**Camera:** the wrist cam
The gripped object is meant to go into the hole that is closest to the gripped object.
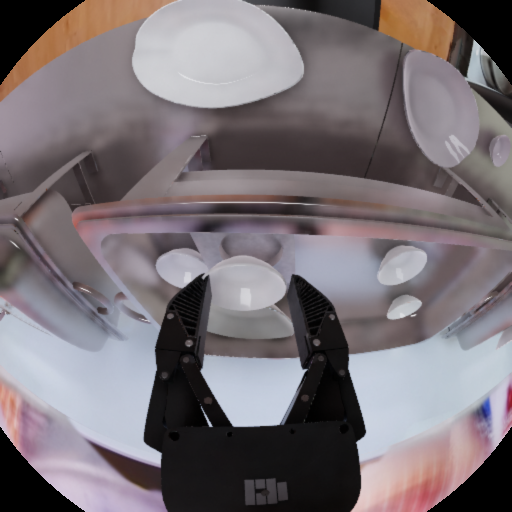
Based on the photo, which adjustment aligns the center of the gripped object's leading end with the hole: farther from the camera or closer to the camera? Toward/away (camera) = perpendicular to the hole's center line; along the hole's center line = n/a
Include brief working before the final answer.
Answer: Leading end at (243, 268), hole at (250, 252)
Gap along the axis ≈ 14.3 mm
Pushed straight in, it lands at (244, 256)
Its miss has a component of 4.2 px farther from the camera
Scale that way ≈ 0.72 px/mm
Offset = 4.2 / 0.72 = 5.8 mm
Answer: closer
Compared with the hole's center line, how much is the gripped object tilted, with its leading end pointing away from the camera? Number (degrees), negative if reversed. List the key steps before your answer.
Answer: Leading end at (243, 268)
20 mm back along its center line: (243, 287)
If it were straight, that would be at (241, 287)
The difference has a component of 0.0 px closer to the camera
At about 0.64 px/mm, that's 0.0 / 0.64 = 0.0 mm
Its tail end leans asin(0.0 / 20) = 0° that way
Answer: 0
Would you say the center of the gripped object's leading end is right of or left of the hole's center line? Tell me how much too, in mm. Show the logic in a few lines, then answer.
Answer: Leading end at (243, 268), hole at (250, 252)
Gap along the axis ≈ 14.3 mm
Pushed straight in, it lands at (244, 256)
Its miss has a component of 6.0 px left
Scale that way ≈ 1.1 px/mm
Offset = 6.0 / 1.1 = 5.5 mm
Answer: left, 5.5 mm
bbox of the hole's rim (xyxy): [219, 228, 282, 271]
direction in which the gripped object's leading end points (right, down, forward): [-0.03, -0.76, 0.65]
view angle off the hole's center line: 48°
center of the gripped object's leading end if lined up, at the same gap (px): (249, 264)
